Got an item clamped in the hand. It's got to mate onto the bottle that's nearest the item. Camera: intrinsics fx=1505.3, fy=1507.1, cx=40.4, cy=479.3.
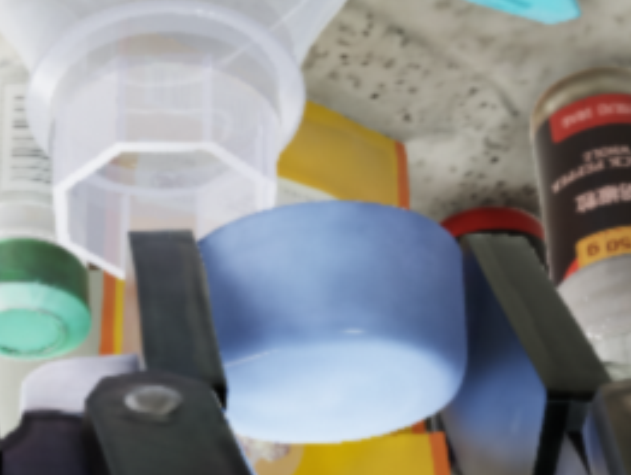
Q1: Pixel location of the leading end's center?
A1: (316, 273)

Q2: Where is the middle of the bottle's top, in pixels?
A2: (163, 214)

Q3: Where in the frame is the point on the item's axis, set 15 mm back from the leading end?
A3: (323, 393)

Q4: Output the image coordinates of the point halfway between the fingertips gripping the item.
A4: (315, 308)

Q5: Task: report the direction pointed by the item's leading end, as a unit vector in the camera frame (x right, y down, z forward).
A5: [0.01, -0.93, 0.36]

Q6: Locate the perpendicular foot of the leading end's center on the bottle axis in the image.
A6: (163, 254)

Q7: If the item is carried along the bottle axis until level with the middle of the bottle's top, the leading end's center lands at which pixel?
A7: (314, 234)

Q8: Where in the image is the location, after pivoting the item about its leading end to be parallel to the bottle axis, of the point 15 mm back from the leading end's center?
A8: (323, 385)

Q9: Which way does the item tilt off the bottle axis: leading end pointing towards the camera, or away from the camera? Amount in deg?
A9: Towards, 7.0 degrees

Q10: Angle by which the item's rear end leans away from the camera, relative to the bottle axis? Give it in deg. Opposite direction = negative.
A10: 7.0

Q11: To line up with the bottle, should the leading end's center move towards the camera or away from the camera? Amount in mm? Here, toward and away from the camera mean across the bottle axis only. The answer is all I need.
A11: Towards, 5.2 mm

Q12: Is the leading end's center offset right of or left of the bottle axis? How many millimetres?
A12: Right, 17.0 mm

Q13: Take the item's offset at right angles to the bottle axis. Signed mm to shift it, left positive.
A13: 17.0 mm
